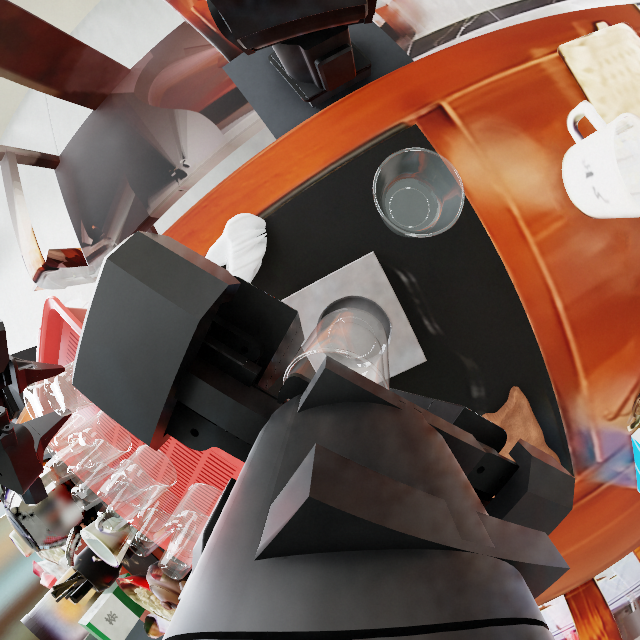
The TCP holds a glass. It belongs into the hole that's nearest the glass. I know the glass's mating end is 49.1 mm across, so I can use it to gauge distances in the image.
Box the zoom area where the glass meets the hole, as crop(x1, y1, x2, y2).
crop(320, 270, 470, 420)
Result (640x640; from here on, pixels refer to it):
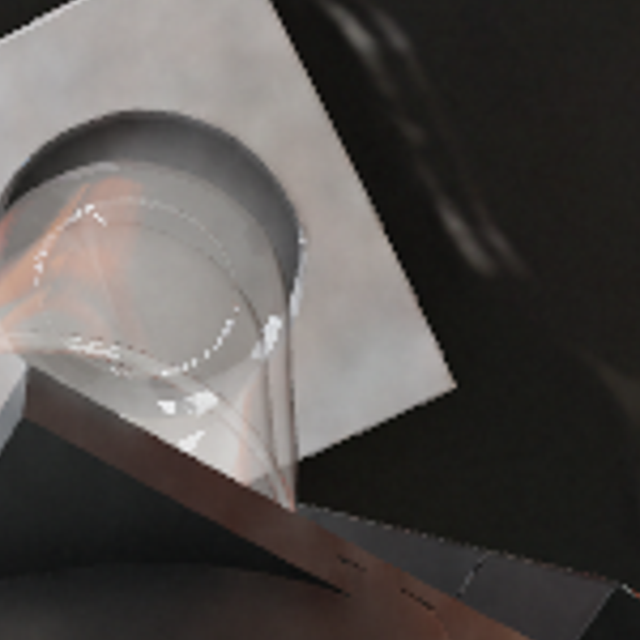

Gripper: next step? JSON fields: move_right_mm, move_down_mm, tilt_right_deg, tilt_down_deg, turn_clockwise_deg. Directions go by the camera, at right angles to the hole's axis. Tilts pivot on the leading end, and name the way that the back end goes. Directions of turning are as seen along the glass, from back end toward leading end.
{"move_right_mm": 0.6, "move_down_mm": -1.2, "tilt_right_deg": 4, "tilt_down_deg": -16, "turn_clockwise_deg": 0}
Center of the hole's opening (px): (144, 267)
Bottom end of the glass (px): (135, 288)
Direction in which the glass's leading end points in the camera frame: [0.23, -0.46, 0.86]

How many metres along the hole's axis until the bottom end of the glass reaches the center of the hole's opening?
Unclear when looking along the axis: probably 0.0000 to 0.0190 m. A look from the side would settle it.
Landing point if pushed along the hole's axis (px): (140, 275)
